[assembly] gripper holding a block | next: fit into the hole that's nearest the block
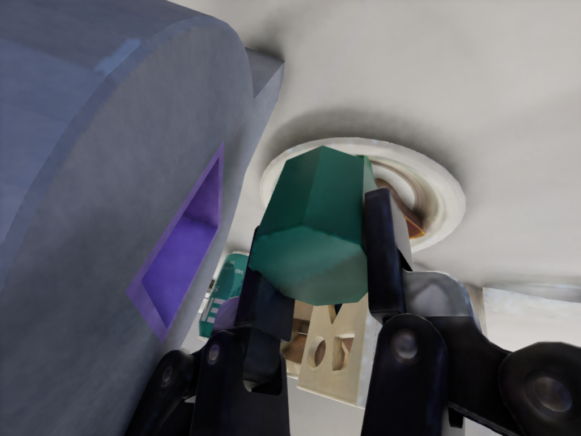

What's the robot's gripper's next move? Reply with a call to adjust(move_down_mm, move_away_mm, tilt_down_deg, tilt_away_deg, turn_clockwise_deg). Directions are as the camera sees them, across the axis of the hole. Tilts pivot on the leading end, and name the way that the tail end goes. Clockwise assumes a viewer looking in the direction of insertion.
adjust(19.1, -10.3, 0, 1, -6)

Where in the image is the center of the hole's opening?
(192, 245)

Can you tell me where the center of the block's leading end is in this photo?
(268, 208)

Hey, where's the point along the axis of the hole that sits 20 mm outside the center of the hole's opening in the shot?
(254, 265)

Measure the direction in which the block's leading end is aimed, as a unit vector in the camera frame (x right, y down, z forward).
[-0.95, -0.31, -0.02]

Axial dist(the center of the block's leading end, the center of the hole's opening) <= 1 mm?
no

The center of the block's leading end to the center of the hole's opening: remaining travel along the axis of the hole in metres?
0.0180 m

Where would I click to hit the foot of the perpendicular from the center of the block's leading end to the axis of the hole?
(248, 263)

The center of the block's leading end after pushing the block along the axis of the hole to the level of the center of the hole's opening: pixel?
(219, 192)
